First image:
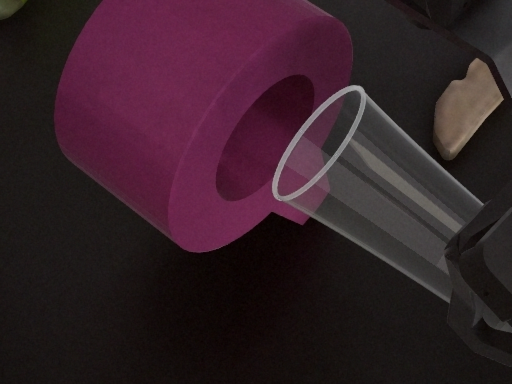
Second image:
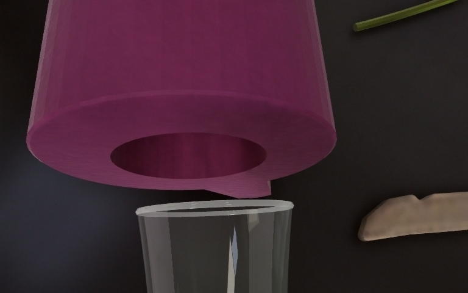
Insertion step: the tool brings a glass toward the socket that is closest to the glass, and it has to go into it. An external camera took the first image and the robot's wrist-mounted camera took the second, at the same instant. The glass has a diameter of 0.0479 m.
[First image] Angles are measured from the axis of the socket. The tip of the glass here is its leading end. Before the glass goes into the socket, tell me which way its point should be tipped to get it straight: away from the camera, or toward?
Away
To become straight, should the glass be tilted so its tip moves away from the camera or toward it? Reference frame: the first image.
It should be tilted so its tip moves away from the camera.
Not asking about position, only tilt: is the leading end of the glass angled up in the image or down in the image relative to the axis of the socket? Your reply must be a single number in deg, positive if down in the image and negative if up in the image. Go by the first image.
-2.7
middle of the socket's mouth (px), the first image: (266, 139)
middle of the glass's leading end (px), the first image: (318, 142)
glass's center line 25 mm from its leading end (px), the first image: (374, 185)
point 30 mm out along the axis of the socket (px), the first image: (332, 185)
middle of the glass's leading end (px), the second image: (215, 207)
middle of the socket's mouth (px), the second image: (191, 160)
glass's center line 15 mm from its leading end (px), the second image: (217, 257)
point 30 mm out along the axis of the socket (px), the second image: (192, 253)
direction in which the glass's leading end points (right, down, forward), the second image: [-0.05, -0.97, 0.24]
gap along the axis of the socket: 16.7 mm
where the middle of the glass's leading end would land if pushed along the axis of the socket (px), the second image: (214, 155)
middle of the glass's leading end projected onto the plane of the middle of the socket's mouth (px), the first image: (281, 117)
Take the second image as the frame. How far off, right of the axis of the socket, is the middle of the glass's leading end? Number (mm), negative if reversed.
7.7
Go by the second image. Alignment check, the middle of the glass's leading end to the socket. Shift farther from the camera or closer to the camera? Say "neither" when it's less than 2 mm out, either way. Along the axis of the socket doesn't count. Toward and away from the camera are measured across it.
farther
